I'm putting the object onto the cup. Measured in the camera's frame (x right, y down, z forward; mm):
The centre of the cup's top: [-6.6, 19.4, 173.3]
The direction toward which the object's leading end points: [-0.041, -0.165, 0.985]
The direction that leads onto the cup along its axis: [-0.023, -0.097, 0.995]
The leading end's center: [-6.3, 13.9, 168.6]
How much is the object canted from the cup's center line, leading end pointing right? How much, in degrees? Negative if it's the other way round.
-1
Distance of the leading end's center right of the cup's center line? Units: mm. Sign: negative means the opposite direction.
0
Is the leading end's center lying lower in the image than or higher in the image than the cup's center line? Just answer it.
Higher
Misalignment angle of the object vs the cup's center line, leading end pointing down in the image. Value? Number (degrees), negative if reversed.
-4
